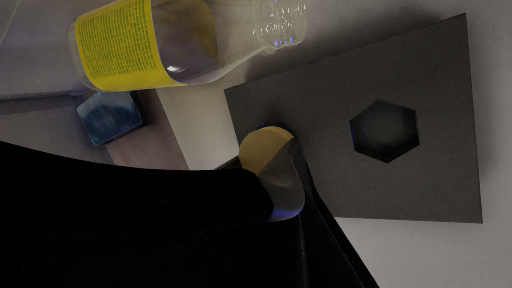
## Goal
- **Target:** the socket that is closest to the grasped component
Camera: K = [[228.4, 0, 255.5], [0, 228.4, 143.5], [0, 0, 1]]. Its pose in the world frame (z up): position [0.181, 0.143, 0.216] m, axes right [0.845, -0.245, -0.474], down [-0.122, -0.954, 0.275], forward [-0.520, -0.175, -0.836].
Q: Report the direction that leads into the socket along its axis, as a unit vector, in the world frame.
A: [0.00, 0.00, -1.00]

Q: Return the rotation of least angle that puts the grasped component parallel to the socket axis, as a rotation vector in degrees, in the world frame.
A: [5, -8, 0]

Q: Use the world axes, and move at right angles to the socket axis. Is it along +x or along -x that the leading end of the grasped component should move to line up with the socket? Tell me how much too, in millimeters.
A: 4.1 mm -x

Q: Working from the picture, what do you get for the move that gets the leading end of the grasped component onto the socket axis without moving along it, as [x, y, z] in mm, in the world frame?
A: [-4.1, 1.2, 0.0]

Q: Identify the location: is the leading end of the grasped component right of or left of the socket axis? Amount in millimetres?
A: 4.3 mm right

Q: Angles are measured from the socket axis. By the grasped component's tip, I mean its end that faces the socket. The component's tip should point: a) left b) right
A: b

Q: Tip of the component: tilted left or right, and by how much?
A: Left by 7°

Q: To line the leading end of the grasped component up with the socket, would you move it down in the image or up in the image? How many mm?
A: 0.1 mm up

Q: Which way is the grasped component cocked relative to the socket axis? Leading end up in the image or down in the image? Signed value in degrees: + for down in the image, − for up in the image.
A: +7

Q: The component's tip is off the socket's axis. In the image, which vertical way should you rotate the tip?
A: Up

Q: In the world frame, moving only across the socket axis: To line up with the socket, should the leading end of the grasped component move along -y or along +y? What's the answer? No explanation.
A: +y

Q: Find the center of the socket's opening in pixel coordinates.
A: (274, 146)

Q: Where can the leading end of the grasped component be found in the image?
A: (272, 153)

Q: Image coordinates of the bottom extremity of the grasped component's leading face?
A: (271, 179)

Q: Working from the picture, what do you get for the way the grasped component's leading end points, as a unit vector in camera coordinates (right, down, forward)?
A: [0.36, -0.18, 0.91]

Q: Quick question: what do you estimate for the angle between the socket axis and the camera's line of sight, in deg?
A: 30

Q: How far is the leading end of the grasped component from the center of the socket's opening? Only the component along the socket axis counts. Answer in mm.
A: 12.3 mm

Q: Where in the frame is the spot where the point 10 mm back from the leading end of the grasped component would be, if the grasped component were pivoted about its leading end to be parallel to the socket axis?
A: (265, 159)

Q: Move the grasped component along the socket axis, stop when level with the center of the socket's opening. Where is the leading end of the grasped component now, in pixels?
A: (280, 147)

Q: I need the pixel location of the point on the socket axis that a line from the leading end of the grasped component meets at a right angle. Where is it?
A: (266, 152)

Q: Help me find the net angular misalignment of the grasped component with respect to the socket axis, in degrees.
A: 10
